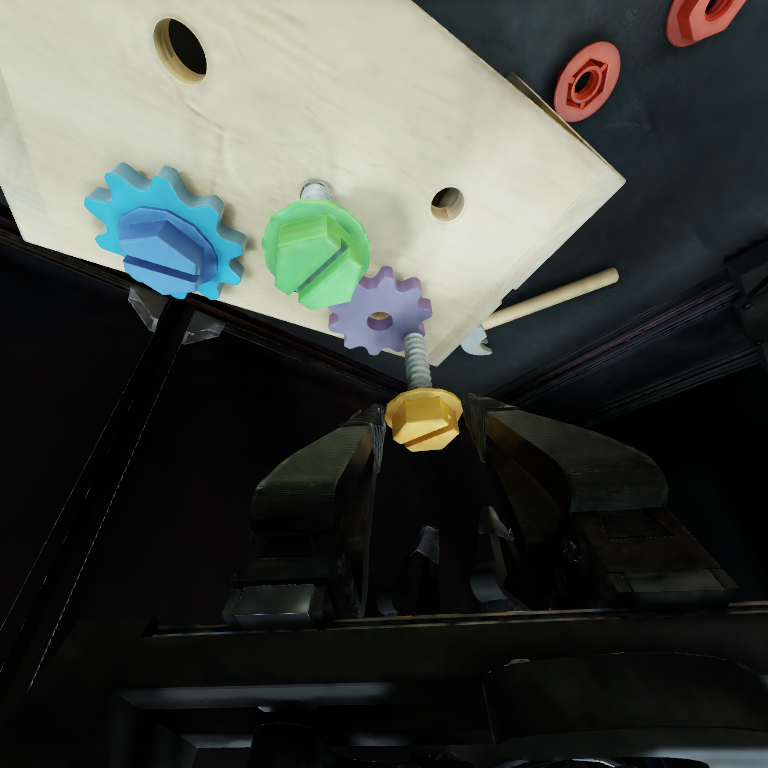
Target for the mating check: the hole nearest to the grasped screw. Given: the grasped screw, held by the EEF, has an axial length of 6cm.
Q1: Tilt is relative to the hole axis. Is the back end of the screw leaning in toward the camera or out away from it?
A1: toward

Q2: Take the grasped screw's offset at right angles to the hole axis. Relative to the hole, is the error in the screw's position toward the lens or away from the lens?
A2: Away from the lens

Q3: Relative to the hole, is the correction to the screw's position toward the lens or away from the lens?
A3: Toward the lens

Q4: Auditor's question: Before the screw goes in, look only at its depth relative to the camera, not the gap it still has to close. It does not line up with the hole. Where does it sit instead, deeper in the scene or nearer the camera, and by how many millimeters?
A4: Deeper in the scene, 11.7 mm

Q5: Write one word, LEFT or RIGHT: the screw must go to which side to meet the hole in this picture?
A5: LEFT
